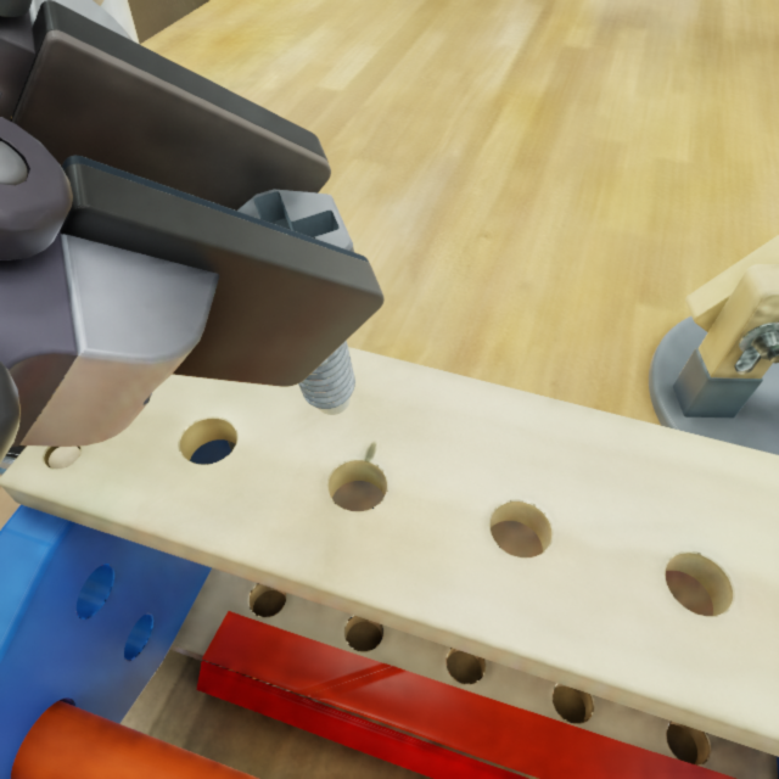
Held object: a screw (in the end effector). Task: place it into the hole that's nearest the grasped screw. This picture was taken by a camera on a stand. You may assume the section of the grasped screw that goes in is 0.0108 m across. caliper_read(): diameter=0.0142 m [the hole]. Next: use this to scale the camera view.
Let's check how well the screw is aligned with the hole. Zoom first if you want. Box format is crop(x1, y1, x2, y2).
crop(180, 320, 470, 610)
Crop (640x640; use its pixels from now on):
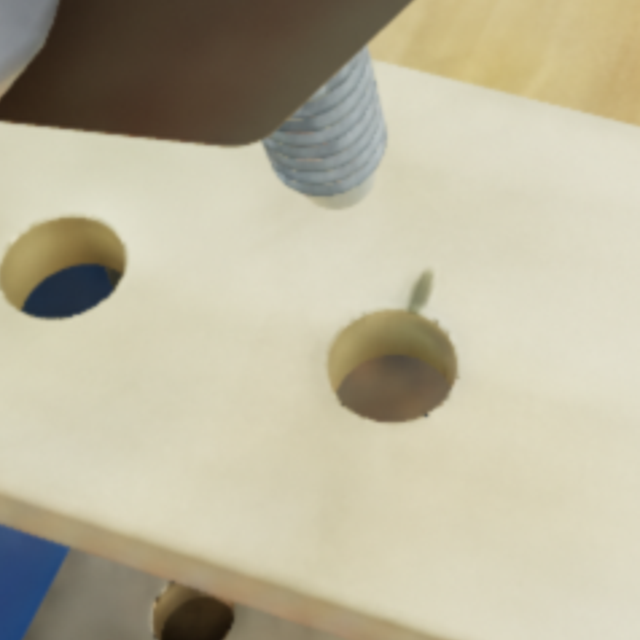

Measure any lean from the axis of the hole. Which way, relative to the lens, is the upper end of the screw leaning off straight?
Toward the lens

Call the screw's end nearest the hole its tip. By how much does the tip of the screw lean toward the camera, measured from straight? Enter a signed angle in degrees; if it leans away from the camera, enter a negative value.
-12°
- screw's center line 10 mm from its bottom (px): (323, 129)
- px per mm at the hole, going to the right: 9.1
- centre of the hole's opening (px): (392, 363)
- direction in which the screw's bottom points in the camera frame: [0.05, 0.45, 0.89]
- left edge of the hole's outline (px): (326, 368)
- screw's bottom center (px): (338, 177)
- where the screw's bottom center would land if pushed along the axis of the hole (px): (351, 335)

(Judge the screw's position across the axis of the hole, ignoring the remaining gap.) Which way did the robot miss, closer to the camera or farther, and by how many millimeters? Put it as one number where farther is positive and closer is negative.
+4.0 mm

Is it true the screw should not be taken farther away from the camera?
Yes
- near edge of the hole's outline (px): (396, 422)

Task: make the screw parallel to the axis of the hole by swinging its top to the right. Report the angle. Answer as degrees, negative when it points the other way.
6

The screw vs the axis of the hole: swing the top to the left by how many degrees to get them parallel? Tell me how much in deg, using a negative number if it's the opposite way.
-6
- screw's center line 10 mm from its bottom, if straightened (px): (333, 108)
